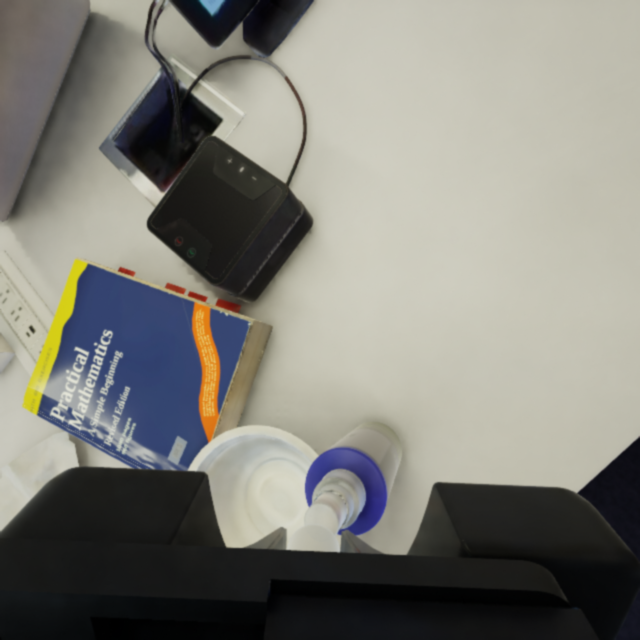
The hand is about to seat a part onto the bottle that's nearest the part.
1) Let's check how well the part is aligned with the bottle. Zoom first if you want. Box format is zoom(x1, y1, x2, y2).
zoom(260, 470, 390, 600)
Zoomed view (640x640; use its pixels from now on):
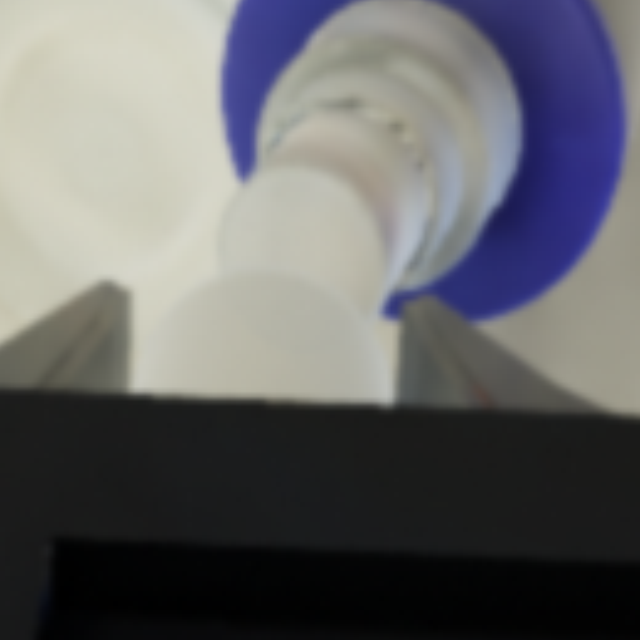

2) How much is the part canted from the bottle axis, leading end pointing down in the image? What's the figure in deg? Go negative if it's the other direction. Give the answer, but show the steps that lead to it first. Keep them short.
Leading end at [262, 412]
10 mm back along its center line: [261, 456]
If it were straight, that would be at [225, 470]
The difference has a component of 16.0 px up in the image
At about 13.82 px/mm, that's 16.0 / 13.82 = 1.2 mm
Its back end leans asin(1.2 / 10) = 7° that way, so its leading end points down in the image
Answer: 7

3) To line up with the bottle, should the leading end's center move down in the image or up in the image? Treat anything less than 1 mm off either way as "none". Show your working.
Leading end at [262, 412], bottle at [299, 261]
Gap along the axis ≈ 22.6 mm
Pushed straight on, it lands at [331, 304]
Its miss has a component of 38.6 px down in the image
Scale that way ≈ 11.16 px/mm
Offset = 38.6 / 11.16 = 3.5 mm
Answer: Up

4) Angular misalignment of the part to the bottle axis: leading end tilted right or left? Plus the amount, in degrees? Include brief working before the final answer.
Leading end at [262, 412]
10 mm back along its center line: [261, 456]
If it were straight, that would be at [225, 470]
The difference has a component of 33.8 px right
At about 12.25 px/mm, that's 33.8 / 12.25 = 2.8 mm
Its back end leans asin(2.8 / 10) = 16° that way, so its leading end points left
Answer: Left, 16°

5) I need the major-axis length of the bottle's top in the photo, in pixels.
198 px

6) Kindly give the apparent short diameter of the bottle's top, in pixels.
168 px

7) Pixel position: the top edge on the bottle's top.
[299, 165]

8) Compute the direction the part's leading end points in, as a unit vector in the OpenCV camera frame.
[0.00, 0.26, 0.97]
